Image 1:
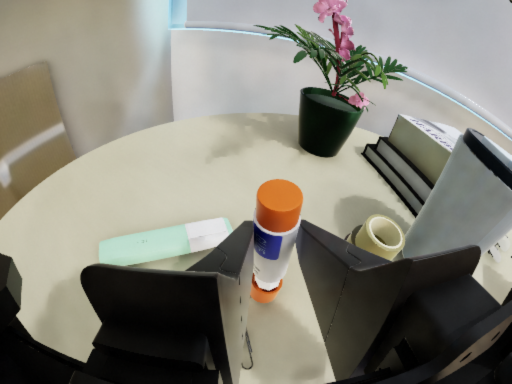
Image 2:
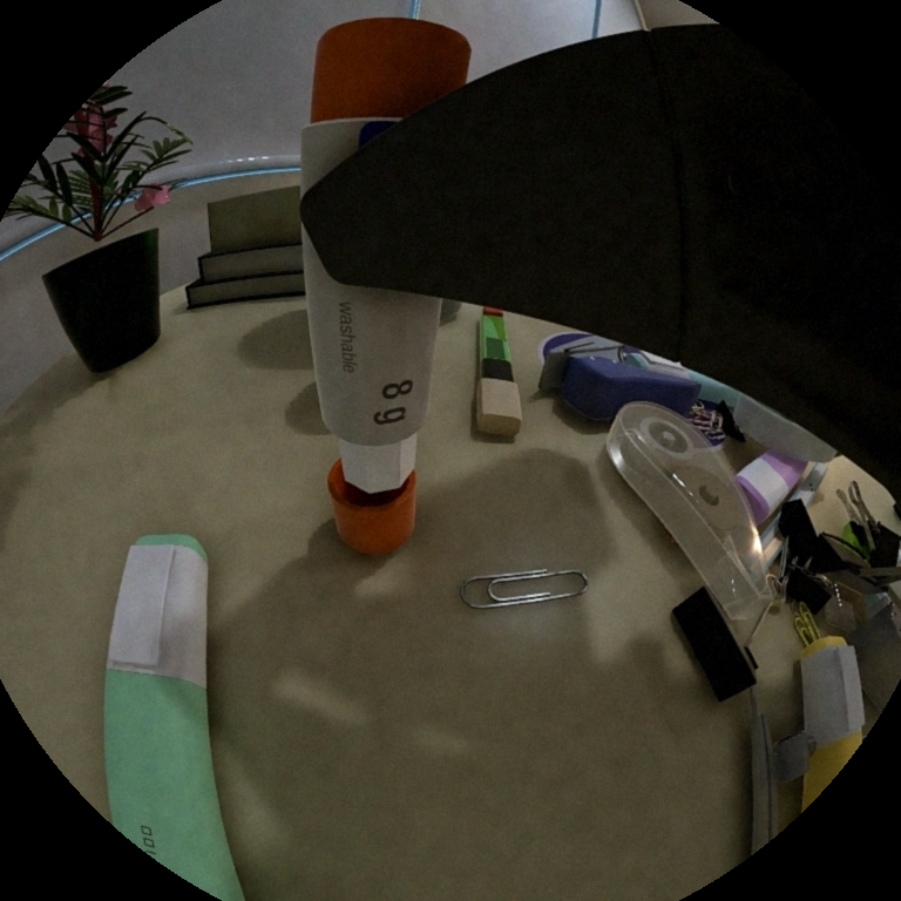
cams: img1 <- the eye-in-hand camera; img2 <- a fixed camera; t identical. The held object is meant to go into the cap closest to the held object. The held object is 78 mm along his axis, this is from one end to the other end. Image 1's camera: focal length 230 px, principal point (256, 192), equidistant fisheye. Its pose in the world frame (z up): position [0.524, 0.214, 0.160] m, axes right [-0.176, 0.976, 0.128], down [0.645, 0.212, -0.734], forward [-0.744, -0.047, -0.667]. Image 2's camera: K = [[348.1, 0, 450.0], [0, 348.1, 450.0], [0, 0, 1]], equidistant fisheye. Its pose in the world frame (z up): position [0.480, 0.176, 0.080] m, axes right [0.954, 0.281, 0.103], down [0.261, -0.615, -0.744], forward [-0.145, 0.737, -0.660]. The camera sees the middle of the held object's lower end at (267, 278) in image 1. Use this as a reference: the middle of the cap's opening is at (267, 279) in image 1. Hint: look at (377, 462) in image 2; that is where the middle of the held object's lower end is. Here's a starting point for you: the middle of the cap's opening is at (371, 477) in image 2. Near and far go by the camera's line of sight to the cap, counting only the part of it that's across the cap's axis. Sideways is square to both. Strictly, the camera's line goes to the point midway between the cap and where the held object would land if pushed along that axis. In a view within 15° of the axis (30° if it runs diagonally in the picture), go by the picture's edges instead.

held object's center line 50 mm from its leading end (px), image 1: (274, 235)
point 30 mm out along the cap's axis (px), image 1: (276, 257)
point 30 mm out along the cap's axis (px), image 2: (365, 363)
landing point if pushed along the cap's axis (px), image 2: (378, 480)
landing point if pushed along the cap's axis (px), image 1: (266, 282)

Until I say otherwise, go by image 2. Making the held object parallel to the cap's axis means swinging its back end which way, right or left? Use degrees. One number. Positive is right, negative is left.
0

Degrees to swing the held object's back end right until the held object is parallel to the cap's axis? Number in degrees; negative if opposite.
0

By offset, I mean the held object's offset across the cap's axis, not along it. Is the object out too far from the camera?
No

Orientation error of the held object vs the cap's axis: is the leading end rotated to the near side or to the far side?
far side

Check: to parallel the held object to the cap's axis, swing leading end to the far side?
no
